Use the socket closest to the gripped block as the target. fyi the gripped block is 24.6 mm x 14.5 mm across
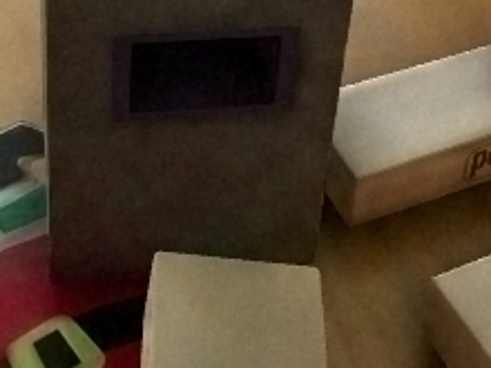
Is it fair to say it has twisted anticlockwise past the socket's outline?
No

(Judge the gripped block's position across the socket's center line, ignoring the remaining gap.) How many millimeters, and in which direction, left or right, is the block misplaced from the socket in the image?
2.8 mm, left

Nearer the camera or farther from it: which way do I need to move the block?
Nearer the camera.

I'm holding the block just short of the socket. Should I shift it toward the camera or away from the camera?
I should shift it toward the camera.

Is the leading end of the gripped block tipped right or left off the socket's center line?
right

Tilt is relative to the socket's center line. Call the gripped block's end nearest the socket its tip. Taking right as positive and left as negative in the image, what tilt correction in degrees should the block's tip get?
-9°
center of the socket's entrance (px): (205, 74)
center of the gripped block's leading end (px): (230, 288)
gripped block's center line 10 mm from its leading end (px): (231, 348)
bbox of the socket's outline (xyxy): [129, 35, 282, 113]
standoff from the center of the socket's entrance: 37.3 mm
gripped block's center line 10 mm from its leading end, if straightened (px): (242, 347)
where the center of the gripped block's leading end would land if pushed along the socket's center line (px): (196, 111)
